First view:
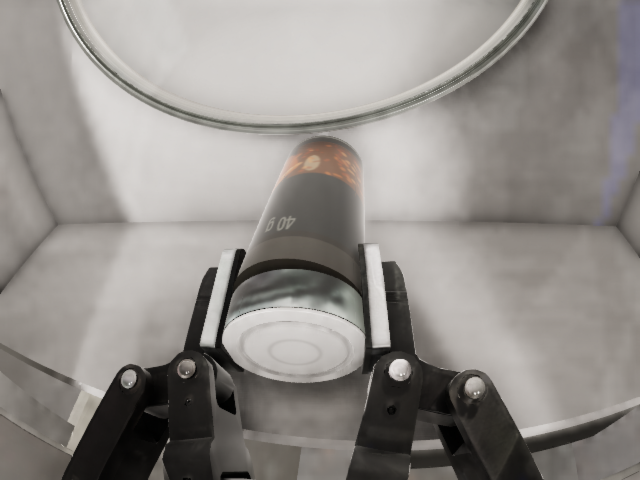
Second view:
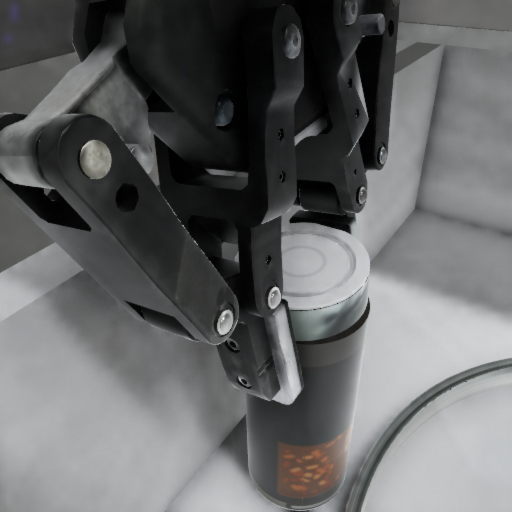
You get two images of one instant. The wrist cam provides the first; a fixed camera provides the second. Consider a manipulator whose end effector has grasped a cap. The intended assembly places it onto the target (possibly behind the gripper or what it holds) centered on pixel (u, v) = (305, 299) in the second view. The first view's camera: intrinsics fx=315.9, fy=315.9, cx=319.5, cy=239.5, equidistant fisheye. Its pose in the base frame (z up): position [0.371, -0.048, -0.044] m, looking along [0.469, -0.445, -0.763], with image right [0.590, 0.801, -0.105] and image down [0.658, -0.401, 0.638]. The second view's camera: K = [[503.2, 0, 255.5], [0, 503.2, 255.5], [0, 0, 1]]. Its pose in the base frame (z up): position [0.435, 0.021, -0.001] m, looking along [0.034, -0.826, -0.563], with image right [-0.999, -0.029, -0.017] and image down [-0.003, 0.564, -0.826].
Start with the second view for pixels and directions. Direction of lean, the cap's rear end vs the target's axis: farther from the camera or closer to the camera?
closer
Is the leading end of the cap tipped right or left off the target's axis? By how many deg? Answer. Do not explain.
right, 3°
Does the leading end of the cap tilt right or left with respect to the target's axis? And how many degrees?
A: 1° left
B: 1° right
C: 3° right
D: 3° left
C
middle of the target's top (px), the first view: [297, 307]
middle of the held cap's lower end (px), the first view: [297, 315]
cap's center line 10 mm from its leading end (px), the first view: [295, 344]
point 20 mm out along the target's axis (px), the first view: [286, 366]
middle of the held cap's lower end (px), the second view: [302, 292]
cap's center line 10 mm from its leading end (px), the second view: [301, 268]
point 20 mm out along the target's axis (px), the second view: [307, 246]
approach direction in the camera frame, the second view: [0.02, 0.83, 0.56]
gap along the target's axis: 2.4 mm
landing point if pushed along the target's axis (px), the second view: [301, 298]
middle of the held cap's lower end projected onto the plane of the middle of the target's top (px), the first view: [298, 309]
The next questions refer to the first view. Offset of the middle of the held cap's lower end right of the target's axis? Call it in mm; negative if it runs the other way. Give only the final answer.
0.5
